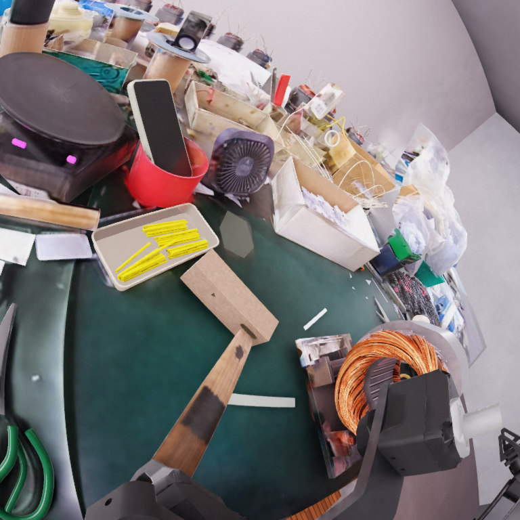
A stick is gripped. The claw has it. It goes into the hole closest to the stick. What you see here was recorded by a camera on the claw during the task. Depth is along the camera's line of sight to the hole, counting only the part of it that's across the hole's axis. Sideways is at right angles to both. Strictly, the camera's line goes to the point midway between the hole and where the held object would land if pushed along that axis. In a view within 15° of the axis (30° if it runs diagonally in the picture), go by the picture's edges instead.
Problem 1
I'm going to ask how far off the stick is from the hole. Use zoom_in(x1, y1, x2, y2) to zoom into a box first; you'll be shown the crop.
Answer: zoom_in(180, 300, 280, 400)
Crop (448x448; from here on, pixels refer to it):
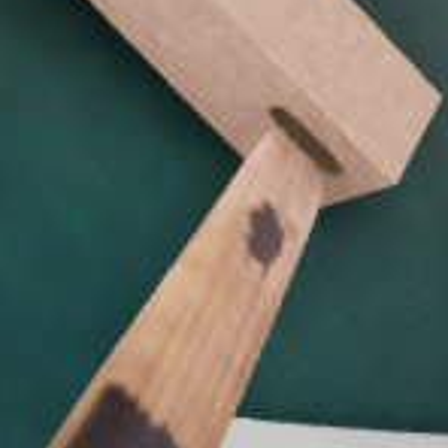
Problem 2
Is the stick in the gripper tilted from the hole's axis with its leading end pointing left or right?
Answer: left
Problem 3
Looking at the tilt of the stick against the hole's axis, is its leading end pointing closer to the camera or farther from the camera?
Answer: farther
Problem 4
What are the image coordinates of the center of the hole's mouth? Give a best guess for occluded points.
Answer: (307, 141)
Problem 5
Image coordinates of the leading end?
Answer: (300, 153)
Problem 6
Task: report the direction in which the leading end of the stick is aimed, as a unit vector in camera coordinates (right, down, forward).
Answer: [0.21, -0.22, 0.95]
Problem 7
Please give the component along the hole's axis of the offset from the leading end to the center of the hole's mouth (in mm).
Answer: 3.6
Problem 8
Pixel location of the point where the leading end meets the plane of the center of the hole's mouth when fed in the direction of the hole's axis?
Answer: (307, 143)
